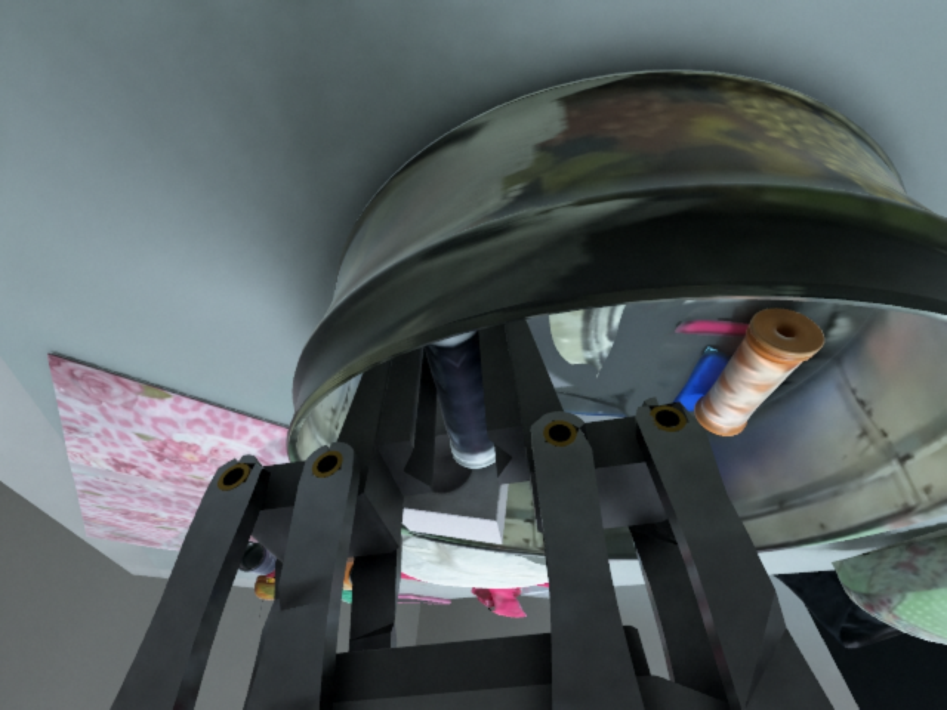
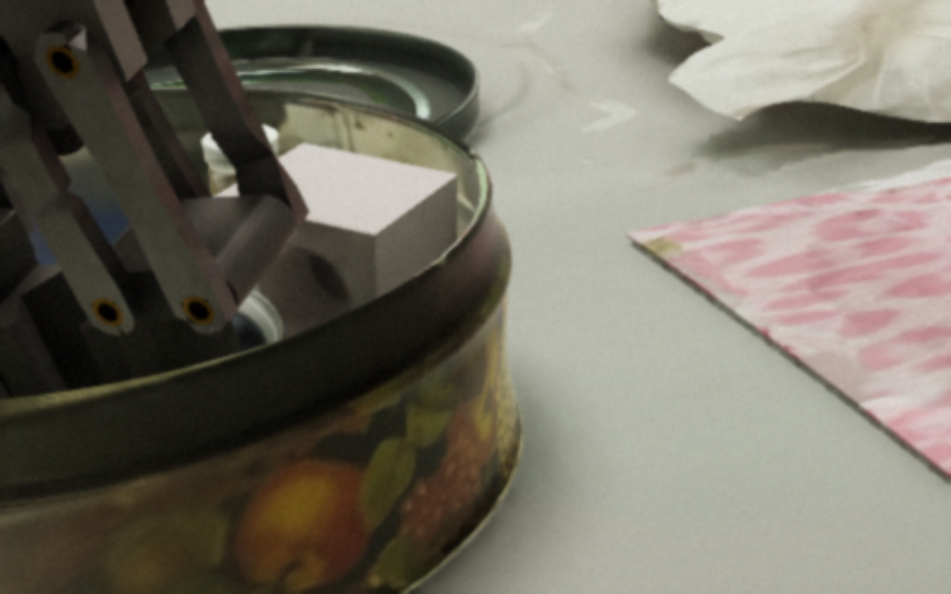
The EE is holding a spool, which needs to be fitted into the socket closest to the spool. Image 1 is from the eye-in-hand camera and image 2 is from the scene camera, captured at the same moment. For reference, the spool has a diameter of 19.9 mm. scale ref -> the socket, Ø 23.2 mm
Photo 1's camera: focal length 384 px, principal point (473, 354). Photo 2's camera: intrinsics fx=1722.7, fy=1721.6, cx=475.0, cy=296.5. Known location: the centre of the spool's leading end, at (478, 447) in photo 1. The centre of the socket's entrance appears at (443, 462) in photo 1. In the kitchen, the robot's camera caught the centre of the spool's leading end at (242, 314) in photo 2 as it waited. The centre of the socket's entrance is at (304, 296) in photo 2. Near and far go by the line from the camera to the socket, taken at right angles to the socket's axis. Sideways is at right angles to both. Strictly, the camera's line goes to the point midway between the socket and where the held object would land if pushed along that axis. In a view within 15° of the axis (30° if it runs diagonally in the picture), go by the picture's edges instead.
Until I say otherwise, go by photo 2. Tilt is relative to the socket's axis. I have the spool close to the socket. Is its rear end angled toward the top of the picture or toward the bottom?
Bottom
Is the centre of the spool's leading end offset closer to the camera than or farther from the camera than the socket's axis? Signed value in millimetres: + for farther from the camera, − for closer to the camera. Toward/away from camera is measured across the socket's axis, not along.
13.5
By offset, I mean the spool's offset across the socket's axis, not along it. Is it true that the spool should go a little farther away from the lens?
No
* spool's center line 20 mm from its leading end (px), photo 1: (469, 408)
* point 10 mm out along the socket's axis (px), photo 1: (438, 452)
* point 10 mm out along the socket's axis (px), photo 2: (279, 314)
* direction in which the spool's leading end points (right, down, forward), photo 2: [0.33, -0.65, 0.68]
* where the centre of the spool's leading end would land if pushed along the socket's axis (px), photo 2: (253, 306)
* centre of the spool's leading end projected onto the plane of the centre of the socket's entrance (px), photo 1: (479, 452)
